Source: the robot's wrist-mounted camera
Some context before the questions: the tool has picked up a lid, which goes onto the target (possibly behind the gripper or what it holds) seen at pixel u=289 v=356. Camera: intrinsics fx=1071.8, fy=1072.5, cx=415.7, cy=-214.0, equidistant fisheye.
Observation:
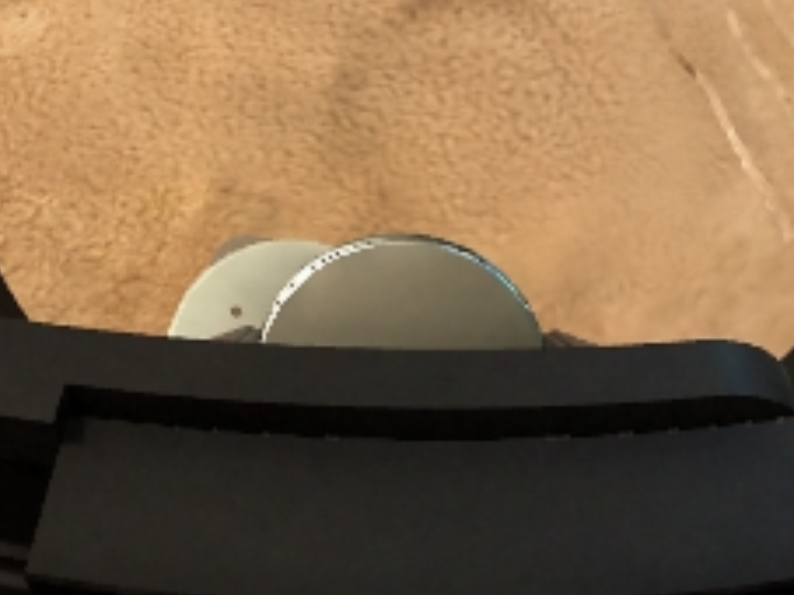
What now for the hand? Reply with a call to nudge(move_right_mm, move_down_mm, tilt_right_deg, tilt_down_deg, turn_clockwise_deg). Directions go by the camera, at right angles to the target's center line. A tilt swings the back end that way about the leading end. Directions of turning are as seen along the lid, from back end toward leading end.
nudge(-17.1, -2.4, 0, -10, 0)

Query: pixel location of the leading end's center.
(400, 373)

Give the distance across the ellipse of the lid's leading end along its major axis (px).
292 px

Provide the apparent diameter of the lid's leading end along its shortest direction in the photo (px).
274 px

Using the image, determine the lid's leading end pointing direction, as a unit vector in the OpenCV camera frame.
[-0.02, 0.42, 0.91]

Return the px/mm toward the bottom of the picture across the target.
6.2

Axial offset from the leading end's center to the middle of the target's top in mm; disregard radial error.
Hard to tell when looking along the axis: about 0 to 16 mm. A look from the side would help.

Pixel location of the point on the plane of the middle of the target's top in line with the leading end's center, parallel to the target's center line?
(400, 374)
